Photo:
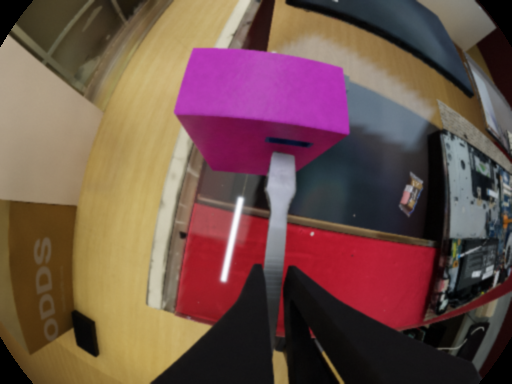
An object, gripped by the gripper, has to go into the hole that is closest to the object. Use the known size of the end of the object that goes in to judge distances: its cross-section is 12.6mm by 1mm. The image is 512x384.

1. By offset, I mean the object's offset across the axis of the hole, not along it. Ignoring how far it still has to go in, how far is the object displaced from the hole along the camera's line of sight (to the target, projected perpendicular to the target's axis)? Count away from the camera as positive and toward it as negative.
+6 mm
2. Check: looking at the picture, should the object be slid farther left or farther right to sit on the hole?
Farther right
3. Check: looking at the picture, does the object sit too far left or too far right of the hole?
Too far left
